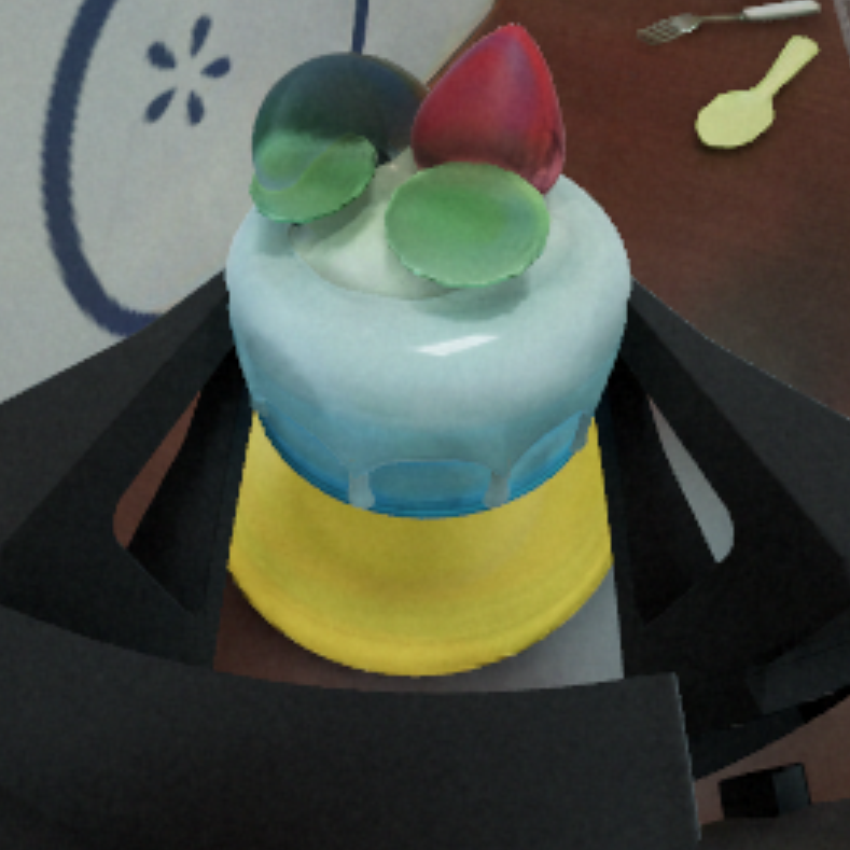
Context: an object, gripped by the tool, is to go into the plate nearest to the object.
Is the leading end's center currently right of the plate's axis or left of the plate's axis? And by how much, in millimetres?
right, 6.8 mm
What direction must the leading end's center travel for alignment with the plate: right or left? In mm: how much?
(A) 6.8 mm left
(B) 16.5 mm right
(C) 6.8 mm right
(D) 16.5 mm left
A
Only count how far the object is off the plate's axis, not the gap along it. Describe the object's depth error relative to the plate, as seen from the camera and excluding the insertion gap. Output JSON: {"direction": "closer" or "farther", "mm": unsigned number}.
{"direction": "closer", "mm": 18.6}
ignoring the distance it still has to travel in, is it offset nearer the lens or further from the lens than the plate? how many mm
nearer the lens, 18.6 mm
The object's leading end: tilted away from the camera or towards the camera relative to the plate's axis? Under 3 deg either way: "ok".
towards
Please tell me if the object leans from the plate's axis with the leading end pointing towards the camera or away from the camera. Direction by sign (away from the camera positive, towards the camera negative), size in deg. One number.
-12
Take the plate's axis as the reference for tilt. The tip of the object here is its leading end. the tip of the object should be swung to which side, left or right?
right
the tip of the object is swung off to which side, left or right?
left
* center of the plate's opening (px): (416, 465)
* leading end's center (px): (425, 371)
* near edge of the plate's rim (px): (458, 666)
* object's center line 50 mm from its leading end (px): (431, 144)
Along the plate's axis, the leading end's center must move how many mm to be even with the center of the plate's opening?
Hard to tell from this far: probably 84 to 108 mm. A closer look would settle it.
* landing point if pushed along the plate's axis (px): (446, 510)
